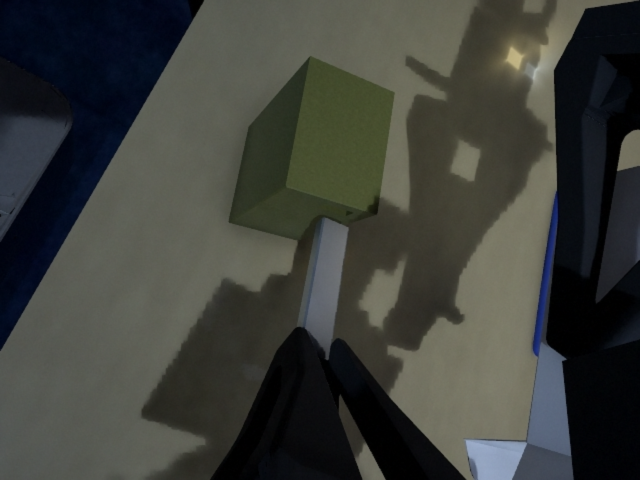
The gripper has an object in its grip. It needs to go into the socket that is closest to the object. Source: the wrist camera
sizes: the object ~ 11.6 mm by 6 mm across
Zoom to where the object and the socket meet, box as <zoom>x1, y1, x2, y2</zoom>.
<zoom>230, 170, 410, 350</zoom>
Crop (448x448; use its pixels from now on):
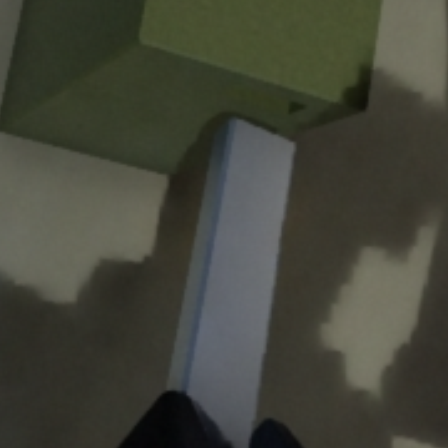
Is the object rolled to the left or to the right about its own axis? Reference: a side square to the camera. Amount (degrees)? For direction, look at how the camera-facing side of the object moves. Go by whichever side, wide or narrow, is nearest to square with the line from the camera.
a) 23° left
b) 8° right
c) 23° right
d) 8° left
c
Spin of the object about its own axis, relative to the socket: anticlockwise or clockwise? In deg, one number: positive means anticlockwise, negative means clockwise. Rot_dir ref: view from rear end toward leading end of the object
1
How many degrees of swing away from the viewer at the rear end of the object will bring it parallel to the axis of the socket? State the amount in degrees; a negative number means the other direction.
19
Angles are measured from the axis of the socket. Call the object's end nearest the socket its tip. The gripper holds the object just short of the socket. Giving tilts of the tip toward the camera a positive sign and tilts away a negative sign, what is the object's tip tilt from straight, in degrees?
-19°
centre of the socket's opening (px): (263, 100)
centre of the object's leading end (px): (256, 138)
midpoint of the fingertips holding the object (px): (201, 436)
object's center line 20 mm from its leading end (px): (237, 250)
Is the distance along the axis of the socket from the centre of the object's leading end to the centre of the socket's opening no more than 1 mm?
no
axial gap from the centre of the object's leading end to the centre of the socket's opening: 6.5 mm
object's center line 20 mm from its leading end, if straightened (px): (235, 264)
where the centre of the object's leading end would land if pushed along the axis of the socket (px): (262, 99)
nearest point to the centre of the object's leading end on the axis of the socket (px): (257, 139)
